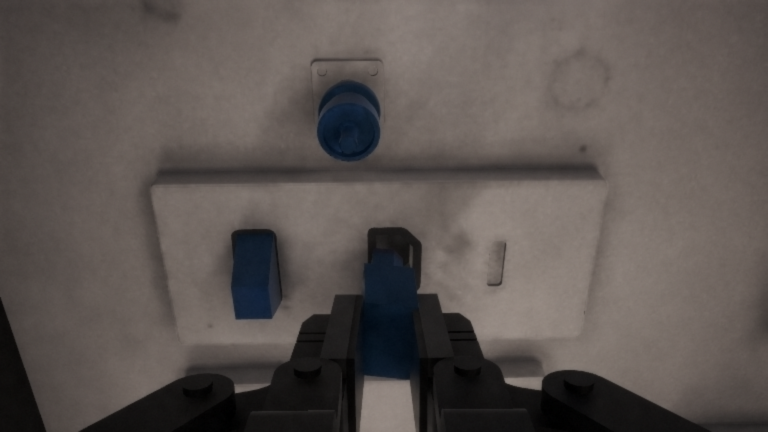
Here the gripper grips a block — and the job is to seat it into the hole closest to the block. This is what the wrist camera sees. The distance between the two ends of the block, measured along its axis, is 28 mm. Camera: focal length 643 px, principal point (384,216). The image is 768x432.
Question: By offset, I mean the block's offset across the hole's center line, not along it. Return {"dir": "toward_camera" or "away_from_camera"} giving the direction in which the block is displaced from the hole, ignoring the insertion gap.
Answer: {"dir": "away_from_camera"}

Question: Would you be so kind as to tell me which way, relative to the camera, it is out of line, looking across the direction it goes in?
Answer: Away from the camera

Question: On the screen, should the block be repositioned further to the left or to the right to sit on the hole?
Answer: It should be repositioned further to the right.

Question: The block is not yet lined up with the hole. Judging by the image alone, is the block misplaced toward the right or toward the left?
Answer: Toward the left

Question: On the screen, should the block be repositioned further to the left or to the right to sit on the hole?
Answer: It should be repositioned further to the right.
